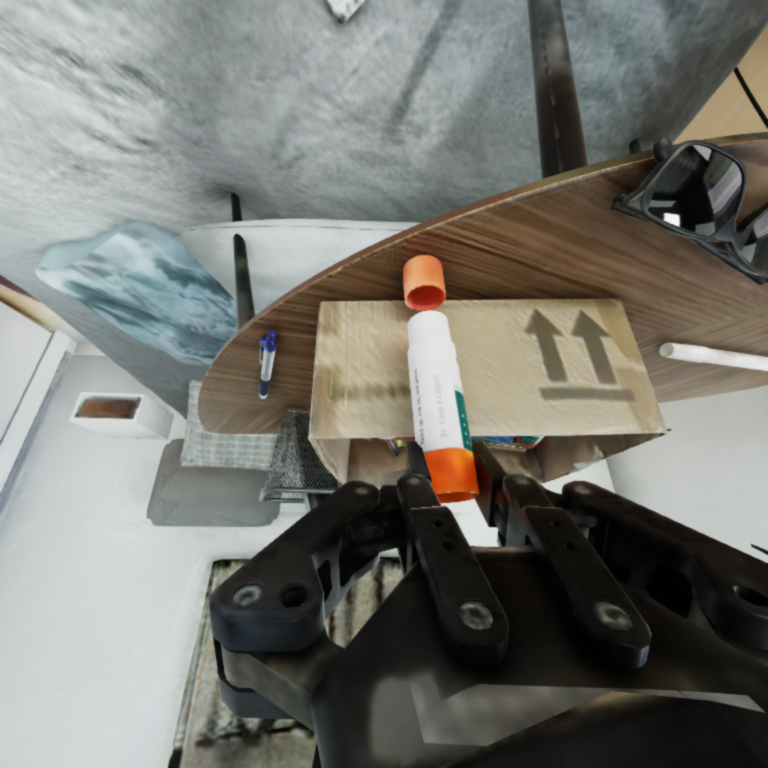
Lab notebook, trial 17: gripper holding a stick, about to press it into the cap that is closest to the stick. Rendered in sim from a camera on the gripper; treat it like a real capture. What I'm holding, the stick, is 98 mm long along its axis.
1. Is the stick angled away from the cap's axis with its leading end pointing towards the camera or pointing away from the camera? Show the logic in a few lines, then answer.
Leading end at (427, 324)
50 mm back along its center line: (437, 400)
If it were straight, that would be at (435, 403)
The difference has a component of 2.4 px towards the camera
At about 0.71 px/mm, that's 2.4 / 0.71 = 3.4 mm
Its rear end leans asin(3.4 / 50) = 4° that way, so its leading end points away from the camera
=> Away
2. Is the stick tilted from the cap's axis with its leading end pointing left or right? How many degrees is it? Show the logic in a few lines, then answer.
Leading end at (427, 324)
50 mm back along its center line: (437, 400)
If it were straight, that would be at (435, 403)
The difference has a component of 2.4 px right
At about 1.95 px/mm, that's 2.4 / 1.95 = 1.2 mm
Its rear end leans asin(1.2 / 50) = 1° that way, so its leading end points left
=> 1 degree left
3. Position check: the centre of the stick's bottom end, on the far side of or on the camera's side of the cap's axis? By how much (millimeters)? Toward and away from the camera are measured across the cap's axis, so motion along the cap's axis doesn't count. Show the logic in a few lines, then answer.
Leading end at (427, 324), cap at (425, 298)
Gap along the axis ≈ 24.7 mm
Pushed straight in, it lands at (424, 290)
Its miss has a component of 7.8 px towards the camera
Scale that way ≈ 1.04 px/mm
Offset = 7.8 / 1.04 = 7.5 mm
=> 7.5 mm to the camera's side
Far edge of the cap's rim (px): (426, 310)
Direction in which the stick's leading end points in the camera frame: [-0.04, -0.87, 0.49]
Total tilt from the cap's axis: 4 degrees
